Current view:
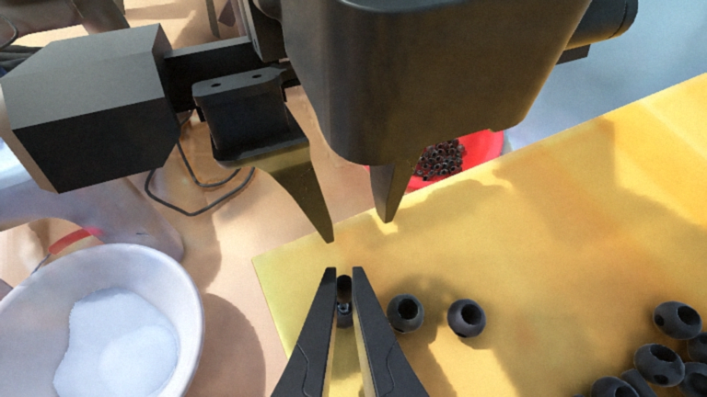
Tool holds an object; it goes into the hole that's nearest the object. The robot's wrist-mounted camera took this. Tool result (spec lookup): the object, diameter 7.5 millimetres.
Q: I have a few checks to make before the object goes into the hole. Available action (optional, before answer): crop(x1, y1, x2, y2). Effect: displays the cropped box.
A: crop(290, 240, 390, 340)
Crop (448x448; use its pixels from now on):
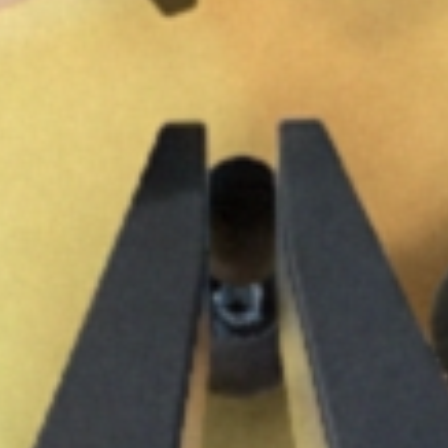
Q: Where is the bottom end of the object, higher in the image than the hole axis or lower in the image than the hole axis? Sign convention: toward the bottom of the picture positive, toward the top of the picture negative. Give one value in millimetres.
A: -2
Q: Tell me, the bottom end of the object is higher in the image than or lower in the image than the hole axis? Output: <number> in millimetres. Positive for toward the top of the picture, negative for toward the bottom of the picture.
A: 2
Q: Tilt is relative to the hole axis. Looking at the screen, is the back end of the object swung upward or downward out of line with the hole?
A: upward
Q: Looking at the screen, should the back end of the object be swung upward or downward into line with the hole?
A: downward
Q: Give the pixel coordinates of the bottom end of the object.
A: (241, 253)
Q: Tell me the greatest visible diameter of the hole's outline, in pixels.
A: 91 px
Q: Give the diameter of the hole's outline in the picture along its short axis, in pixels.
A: 88 px
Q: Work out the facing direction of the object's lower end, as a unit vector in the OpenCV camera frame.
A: [-0.02, 0.67, 0.74]
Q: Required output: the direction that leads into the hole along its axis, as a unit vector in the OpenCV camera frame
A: [-0.04, 0.51, 0.86]
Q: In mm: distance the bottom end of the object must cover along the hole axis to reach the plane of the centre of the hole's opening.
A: Unclear when looking along the axis: roughly 0 to 16 mm. A look from the side would settle it.
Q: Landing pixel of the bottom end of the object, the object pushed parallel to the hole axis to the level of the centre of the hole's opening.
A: (239, 274)
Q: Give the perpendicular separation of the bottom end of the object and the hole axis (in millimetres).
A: 2 mm
